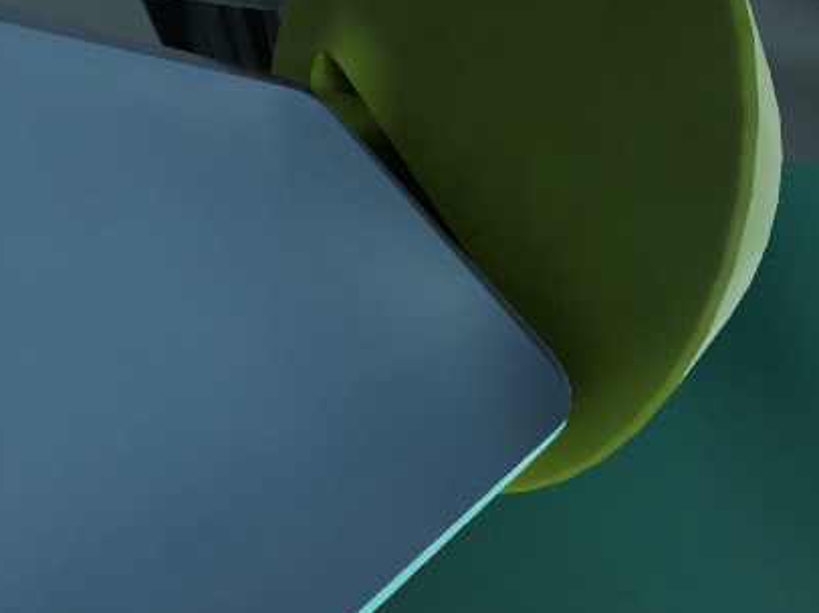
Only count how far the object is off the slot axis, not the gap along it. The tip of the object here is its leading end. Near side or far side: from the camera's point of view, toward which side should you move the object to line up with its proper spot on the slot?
Far side
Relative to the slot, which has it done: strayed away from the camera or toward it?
toward
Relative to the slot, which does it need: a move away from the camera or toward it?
away
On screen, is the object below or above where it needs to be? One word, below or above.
below
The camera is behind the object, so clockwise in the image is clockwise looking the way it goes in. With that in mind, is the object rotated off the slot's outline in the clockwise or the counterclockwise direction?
It's rotated off in the counterclockwise direction.
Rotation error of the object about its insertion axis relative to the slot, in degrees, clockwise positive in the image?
-8
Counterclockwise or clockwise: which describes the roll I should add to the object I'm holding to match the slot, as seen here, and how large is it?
Clockwise, 8°.
